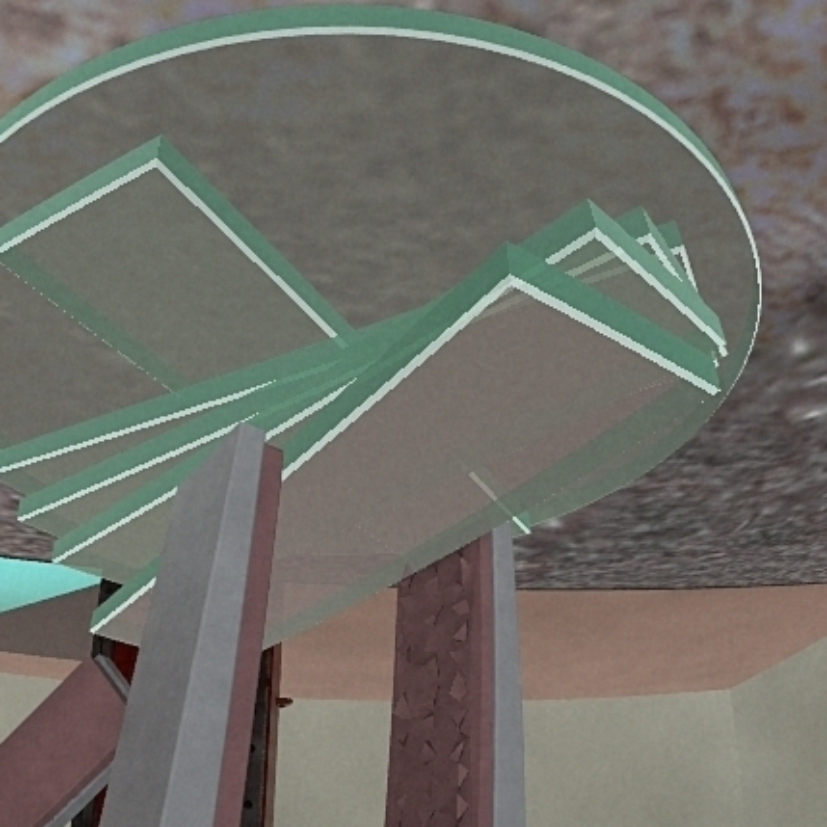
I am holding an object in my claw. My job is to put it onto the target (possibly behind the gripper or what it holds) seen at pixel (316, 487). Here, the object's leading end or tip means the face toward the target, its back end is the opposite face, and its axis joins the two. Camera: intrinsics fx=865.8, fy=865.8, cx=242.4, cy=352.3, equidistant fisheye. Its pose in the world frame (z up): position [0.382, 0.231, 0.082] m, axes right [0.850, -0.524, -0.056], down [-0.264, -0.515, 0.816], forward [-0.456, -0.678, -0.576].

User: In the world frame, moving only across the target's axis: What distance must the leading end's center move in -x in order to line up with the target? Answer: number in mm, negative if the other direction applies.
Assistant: 0
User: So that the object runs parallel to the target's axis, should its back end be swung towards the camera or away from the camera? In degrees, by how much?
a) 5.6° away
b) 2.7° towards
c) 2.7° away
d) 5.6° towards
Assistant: c
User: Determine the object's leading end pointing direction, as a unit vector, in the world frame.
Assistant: [0.04, -0.07, -1.00]
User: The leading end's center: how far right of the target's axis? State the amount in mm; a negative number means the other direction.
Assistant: 0
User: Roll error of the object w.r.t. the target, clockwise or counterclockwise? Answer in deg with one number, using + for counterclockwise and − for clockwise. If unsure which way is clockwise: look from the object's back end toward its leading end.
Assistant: +10.6
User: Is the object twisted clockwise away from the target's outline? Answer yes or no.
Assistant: No
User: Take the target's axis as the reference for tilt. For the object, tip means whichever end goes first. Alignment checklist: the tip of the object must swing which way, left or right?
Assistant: left
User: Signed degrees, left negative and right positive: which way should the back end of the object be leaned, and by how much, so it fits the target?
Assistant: +3.8°
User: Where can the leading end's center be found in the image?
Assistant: (312, 531)
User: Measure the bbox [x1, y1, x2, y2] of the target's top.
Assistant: [51, 228, 730, 602]
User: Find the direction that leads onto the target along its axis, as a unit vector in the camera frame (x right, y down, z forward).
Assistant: [0.06, -0.82, 0.58]
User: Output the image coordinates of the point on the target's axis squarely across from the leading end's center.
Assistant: (315, 531)
